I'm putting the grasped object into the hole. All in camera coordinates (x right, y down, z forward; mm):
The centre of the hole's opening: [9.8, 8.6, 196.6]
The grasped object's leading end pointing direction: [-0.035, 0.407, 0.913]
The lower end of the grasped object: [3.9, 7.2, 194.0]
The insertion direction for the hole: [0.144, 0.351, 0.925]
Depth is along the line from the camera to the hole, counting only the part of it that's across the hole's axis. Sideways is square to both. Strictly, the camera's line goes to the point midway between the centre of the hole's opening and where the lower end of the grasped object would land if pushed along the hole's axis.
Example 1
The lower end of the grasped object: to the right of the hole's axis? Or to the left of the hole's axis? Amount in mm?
Left, 5 mm
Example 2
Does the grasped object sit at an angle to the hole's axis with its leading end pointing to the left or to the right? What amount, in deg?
Left, 11°
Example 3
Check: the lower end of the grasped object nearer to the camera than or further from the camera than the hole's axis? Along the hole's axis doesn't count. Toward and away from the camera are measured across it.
Further
